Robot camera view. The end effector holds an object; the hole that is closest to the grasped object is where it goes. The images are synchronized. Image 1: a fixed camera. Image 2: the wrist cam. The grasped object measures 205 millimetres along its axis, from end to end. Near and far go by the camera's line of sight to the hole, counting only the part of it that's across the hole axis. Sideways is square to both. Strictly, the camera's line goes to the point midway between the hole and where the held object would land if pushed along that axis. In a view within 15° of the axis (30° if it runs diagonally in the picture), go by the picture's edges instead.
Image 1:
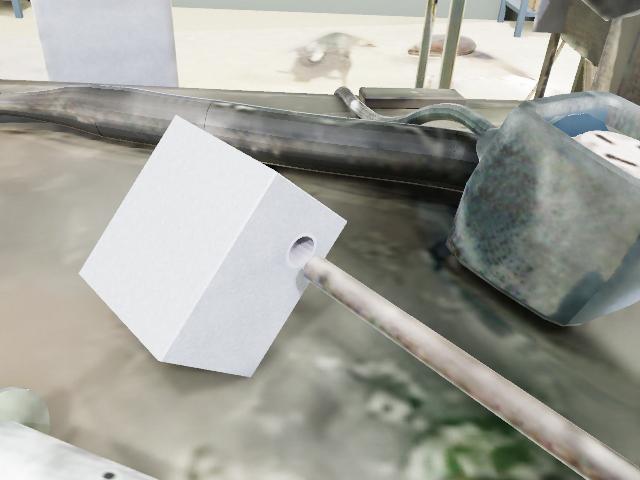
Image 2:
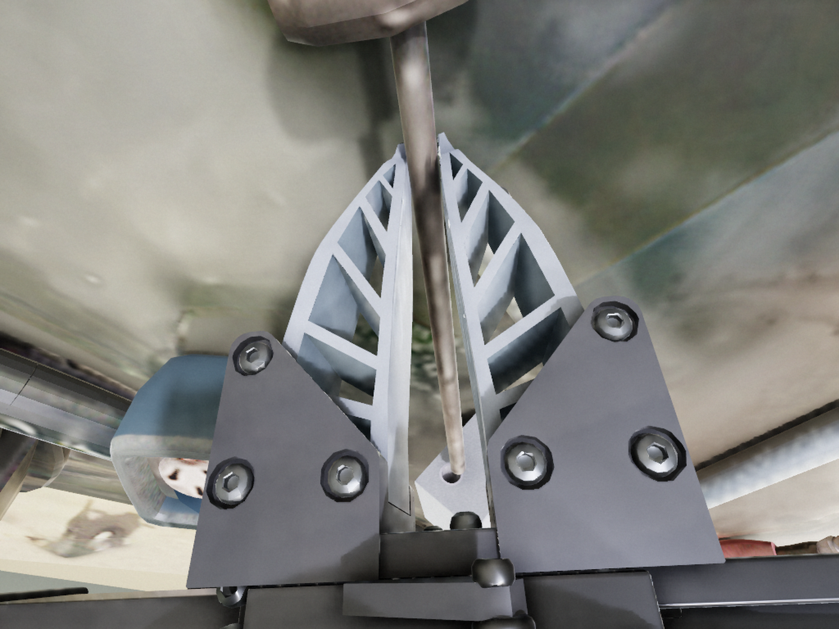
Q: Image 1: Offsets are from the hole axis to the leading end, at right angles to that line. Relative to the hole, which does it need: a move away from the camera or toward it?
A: away
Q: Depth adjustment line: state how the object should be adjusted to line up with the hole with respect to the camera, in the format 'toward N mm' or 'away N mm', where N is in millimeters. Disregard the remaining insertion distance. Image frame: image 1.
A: away 3.7 mm
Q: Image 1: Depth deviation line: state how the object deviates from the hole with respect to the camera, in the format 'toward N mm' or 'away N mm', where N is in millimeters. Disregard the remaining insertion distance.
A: toward 3.7 mm
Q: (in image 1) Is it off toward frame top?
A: No
